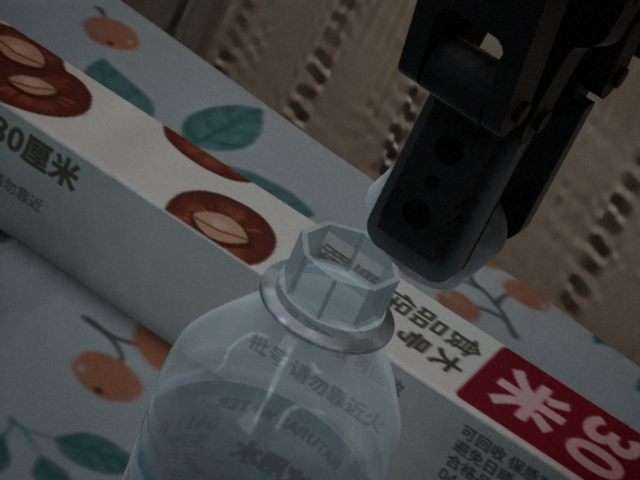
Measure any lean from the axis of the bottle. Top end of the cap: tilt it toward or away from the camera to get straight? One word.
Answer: away
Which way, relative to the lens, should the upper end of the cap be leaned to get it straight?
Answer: Away from the lens
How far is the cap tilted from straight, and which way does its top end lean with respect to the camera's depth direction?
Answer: 5 degrees, top end toward the camera
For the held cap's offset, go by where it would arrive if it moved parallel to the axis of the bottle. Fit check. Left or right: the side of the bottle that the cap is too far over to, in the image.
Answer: Right
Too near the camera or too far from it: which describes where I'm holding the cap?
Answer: Too far from it.
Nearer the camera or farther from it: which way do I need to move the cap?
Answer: Nearer the camera.
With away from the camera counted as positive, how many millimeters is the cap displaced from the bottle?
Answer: 4.3 mm
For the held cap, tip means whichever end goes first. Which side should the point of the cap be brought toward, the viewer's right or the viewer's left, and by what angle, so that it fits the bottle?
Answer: The viewer's right, 20°
